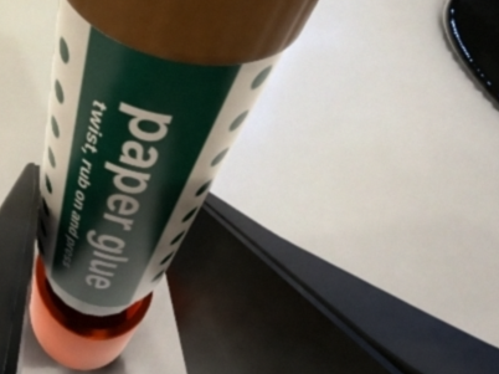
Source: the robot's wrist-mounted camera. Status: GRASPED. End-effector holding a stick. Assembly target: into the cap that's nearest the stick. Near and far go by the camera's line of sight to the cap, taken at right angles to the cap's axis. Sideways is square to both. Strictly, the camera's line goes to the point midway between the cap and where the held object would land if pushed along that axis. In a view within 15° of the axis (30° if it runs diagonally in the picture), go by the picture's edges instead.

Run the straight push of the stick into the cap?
Not yet. Move the stick 0.8 mm right and 2.0 mm away from the camera. Then guide it straight in.
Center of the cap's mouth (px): (95, 271)
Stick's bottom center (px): (96, 257)
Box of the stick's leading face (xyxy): [43, 208, 148, 315]
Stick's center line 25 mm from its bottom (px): (114, 196)
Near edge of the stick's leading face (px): (77, 310)
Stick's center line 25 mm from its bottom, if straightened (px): (116, 197)
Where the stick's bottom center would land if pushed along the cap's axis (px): (89, 277)
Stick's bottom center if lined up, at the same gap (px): (102, 250)
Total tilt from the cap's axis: 1°
